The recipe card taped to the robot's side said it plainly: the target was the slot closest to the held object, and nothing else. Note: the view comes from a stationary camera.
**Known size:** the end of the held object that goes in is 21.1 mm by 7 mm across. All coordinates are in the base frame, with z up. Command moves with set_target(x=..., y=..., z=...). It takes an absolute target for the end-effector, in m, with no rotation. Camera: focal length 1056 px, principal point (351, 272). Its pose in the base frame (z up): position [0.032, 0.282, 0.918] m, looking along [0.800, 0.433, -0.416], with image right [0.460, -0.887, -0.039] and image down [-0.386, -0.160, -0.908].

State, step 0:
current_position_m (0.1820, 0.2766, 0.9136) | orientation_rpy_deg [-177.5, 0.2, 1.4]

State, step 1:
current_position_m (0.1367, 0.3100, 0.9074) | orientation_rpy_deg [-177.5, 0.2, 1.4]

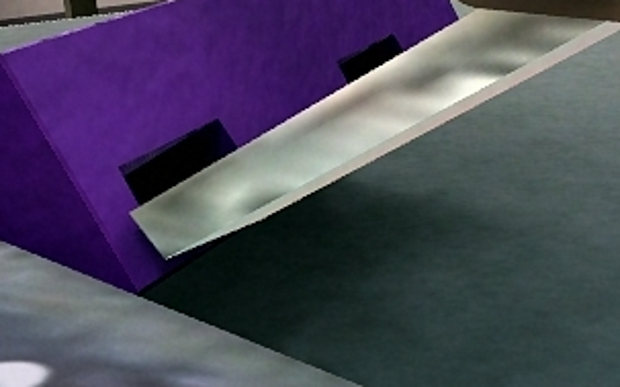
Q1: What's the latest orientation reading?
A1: [-177.5, 0.2, 1.4]
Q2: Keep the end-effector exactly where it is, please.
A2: set_target(x=0.1367, y=0.3100, z=0.9074)
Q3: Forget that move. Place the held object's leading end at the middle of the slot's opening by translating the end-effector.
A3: set_target(x=0.1435, y=0.3143, z=0.9115)
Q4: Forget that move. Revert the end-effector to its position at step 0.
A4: set_target(x=0.1820, y=0.2766, z=0.9136)
